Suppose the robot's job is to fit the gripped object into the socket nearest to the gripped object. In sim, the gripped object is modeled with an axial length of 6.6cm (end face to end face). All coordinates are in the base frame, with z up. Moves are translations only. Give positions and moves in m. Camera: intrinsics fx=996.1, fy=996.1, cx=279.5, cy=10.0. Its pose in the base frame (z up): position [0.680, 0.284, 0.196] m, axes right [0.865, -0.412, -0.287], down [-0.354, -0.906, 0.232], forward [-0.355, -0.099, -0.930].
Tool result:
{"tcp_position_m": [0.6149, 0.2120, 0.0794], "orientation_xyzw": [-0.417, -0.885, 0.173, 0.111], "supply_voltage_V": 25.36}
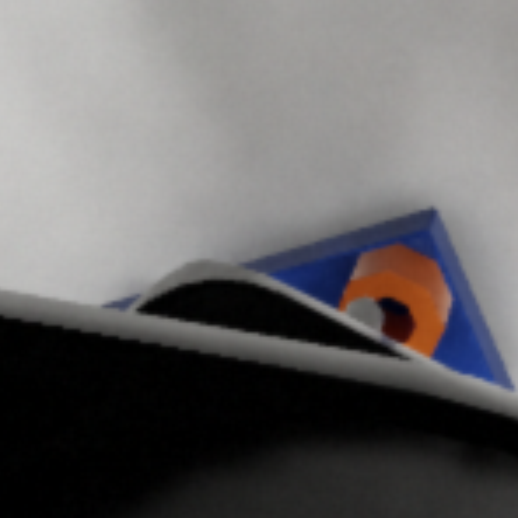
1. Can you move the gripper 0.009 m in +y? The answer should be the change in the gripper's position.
[0.0000, 0.0090, 0.0000]
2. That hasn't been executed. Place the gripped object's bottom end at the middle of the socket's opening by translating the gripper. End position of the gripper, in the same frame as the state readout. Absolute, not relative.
[0.6128, 0.2026, 0.0686]
